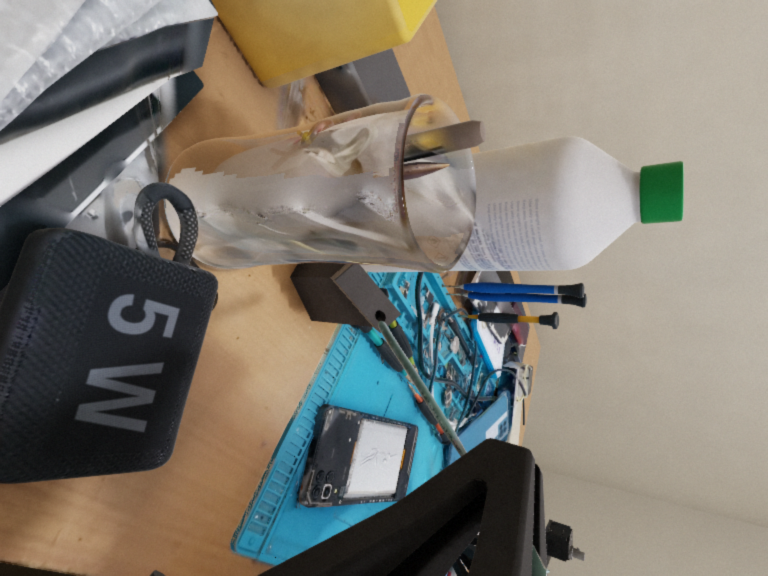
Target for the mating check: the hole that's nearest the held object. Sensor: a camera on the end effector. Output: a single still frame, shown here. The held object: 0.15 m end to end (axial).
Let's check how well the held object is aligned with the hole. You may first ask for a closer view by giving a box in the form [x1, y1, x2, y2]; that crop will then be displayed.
[310, 270, 410, 370]
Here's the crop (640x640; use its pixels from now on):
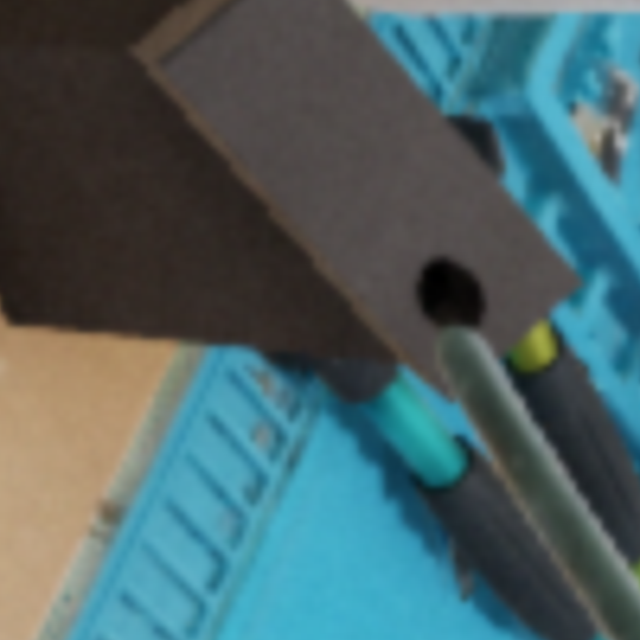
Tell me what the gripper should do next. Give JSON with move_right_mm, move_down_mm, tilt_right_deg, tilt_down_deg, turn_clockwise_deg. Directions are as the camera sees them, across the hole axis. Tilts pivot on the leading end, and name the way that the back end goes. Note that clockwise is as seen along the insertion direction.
{"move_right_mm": 6.2, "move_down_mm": 0.2, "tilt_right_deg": -2, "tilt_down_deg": -14, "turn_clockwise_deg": 0}
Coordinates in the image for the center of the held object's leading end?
(456, 346)
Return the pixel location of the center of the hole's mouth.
(451, 297)
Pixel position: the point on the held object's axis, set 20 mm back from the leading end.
(519, 448)
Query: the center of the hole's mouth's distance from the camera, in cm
25.5 cm
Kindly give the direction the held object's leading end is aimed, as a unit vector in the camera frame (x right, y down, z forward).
[-0.25, -0.32, 0.91]
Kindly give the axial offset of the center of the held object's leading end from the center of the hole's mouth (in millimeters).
29.0
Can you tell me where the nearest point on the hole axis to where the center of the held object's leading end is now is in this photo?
(527, 346)
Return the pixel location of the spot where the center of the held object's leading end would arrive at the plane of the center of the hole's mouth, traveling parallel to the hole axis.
(387, 297)
